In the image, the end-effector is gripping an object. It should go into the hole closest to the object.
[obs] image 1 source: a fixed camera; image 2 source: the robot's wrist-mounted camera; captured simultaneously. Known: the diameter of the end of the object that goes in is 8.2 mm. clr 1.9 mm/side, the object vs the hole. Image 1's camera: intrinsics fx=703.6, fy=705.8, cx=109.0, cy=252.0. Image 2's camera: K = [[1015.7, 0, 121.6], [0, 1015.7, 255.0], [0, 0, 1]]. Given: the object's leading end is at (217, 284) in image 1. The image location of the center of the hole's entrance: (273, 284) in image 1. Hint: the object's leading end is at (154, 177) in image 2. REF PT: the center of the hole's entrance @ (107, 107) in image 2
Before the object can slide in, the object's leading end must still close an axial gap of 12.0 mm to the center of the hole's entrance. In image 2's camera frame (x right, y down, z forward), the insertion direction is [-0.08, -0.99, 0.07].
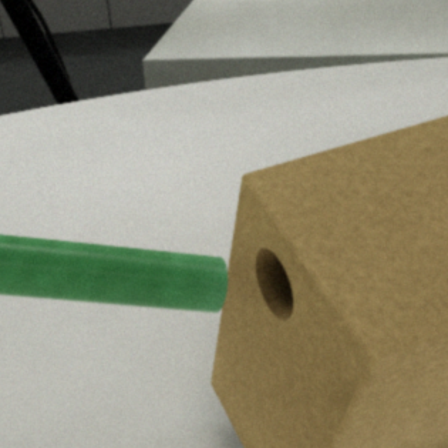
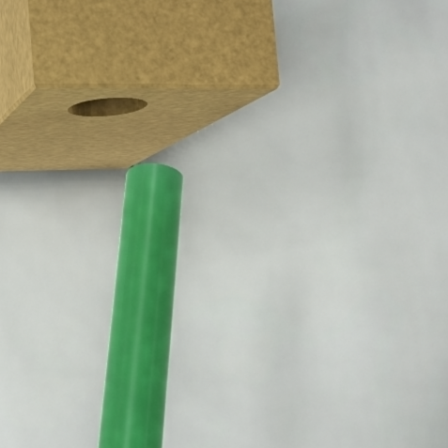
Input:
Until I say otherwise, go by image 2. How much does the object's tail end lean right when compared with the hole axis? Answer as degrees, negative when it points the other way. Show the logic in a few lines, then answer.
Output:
Leading end at (154, 177)
30 mm back along its center line: (134, 385)
If it were straight, that would be at (173, 394)
The difference has a component of 37.8 px left
At about 7.58 px/mm, that's 37.8 / 7.58 = 5.0 mm
Its tail end leans asin(5.0 / 30) = 10° that way, so its leading end points right
Final answer: -10
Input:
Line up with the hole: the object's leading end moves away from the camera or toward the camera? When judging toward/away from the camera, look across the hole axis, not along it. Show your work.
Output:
Image 2: leading end at (154, 177), hole at (107, 107)
Image 1: leading end at (217, 284), hole at (273, 284)
Let g be the gap along the axis, d the offset away from image 2's camera, and s the offset to the right in image 2
s ≈ 6.0 mm
In image 2 it looks 10.1 mm out along the axis: 0.98 g + 0.22 d = 10.1
In image 1 it looks -2.4 mm across the axis (down is positive): 0.8 d + 0.61 s = -2.4
Solving: g = 12.0 mm, d = -7.6 mm
Final answer: away
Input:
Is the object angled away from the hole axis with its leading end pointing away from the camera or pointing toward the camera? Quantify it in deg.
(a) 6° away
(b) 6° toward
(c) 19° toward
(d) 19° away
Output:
d
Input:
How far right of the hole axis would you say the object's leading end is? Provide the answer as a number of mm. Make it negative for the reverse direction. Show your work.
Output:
Leading end at (154, 177), hole at (107, 107)
Gap along the axis ≈ 12.0 mm
Pushed straight in, it lands at (147, 92)
Its miss has a component of 41.5 px right
Scale that way ≈ 6.97 px/mm
Offset = 41.5 / 6.97 = 6.0 mm
Final answer: 6.0
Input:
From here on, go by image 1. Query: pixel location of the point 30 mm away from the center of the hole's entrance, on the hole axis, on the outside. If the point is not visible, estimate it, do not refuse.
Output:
(94, 342)
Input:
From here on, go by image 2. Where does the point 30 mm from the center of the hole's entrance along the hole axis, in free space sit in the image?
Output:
(123, 310)
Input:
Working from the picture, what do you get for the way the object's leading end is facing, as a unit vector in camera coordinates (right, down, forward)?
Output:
[0.10, -0.91, 0.39]
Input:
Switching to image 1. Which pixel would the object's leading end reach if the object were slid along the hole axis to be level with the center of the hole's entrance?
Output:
(292, 260)
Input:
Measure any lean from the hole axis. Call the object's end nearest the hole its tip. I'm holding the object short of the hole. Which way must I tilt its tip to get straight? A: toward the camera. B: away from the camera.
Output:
A
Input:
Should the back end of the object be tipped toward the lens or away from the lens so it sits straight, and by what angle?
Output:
Away from the lens, 4°
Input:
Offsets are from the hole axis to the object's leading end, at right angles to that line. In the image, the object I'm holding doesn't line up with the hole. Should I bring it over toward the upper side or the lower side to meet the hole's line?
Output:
lower
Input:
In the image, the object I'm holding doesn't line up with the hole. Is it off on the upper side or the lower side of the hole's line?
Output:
upper
